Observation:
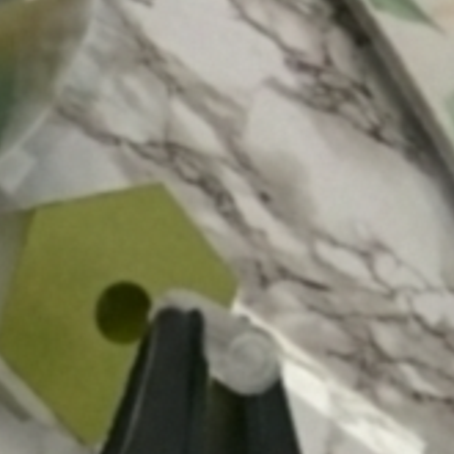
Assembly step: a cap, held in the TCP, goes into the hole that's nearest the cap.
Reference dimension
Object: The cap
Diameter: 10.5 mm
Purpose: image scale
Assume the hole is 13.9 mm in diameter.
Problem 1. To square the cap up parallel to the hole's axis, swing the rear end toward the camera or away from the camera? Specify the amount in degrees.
13° away

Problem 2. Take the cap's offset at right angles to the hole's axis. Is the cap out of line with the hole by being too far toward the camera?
Yes

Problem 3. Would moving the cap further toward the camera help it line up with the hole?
No

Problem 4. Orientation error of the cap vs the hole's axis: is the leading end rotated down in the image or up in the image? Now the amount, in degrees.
6° up

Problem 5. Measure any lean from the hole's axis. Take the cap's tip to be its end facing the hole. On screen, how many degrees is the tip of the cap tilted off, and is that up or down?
6°, up
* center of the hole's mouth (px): [124, 313]
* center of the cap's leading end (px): [177, 318]
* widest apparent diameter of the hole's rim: 65 px
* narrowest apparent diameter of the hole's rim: 58 px
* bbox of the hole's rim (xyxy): [94, 280, 153, 345]
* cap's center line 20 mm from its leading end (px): [208, 336]
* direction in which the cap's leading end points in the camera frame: [-0.27, -0.06, 0.96]
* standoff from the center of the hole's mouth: 33.4 mm
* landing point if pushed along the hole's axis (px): [104, 307]
